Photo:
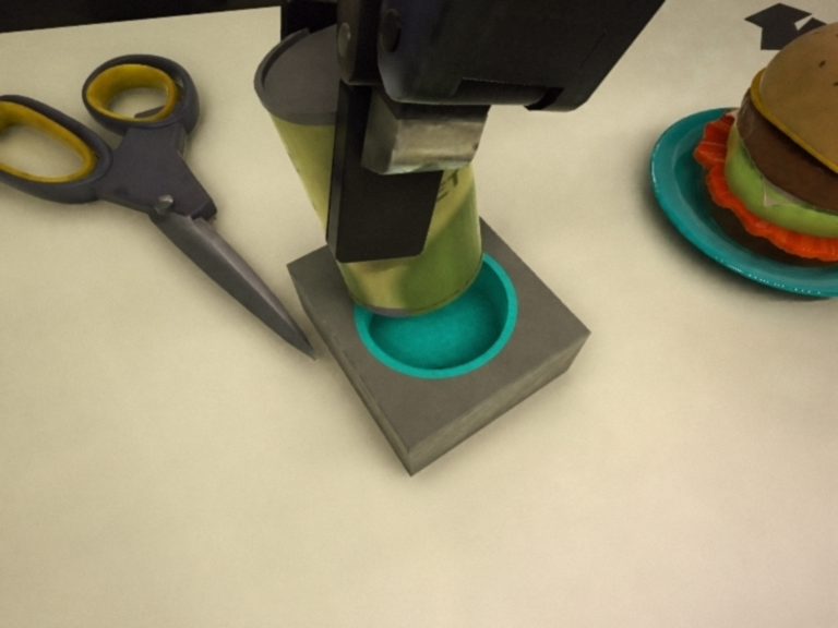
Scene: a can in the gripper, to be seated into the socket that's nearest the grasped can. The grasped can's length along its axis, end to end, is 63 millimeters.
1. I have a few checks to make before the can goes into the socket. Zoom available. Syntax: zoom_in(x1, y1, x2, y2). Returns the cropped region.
zoom_in(250, 200, 530, 480)
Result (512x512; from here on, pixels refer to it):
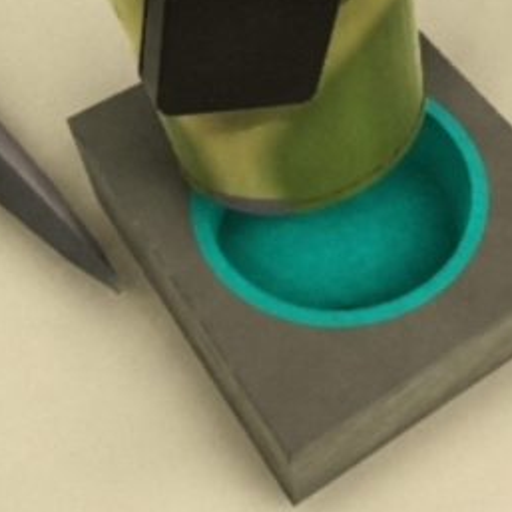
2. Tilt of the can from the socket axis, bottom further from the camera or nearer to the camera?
nearer
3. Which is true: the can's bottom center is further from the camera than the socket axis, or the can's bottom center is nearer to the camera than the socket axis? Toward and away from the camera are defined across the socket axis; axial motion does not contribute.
further
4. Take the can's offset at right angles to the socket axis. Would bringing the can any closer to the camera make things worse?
No
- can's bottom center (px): (297, 110)
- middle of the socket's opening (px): (338, 189)
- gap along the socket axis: 5.4 mm
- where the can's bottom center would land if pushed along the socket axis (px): (297, 129)
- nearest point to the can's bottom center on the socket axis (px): (339, 171)
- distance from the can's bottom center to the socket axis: 14.0 mm
